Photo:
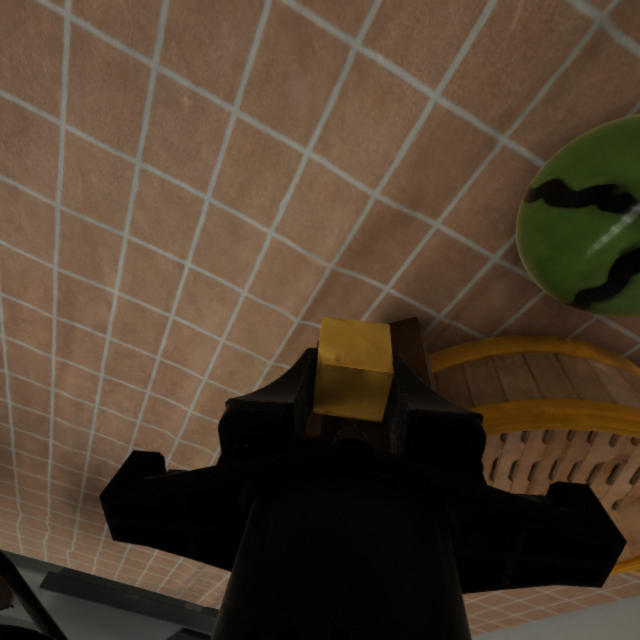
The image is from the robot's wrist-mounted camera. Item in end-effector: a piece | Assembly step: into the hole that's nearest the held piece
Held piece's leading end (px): (348, 391)
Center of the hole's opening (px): (354, 402)
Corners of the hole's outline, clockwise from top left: (325, 383), (385, 370), (389, 425), (320, 437)
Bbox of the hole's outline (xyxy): [320, 370, 389, 437]
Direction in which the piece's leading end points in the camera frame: [-0.07, 0.79, 0.61]
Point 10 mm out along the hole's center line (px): (348, 390)
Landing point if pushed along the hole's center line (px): (354, 403)
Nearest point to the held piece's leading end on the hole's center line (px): (348, 391)
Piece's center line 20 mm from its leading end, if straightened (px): (335, 365)
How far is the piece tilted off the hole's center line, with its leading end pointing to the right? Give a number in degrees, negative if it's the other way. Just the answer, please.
-24
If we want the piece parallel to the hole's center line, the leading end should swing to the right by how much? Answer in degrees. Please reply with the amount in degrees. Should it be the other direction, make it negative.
24
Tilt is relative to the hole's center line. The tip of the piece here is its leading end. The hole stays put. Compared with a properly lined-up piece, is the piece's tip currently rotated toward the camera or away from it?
The tip is rotated 10° away from the camera.
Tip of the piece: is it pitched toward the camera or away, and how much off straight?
Away, 10°
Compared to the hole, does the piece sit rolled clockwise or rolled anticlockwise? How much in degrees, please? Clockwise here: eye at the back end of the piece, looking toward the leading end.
0 degrees
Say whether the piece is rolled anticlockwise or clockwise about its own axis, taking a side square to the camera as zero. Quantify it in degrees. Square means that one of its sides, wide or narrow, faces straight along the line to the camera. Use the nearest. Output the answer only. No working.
6 degrees anticlockwise
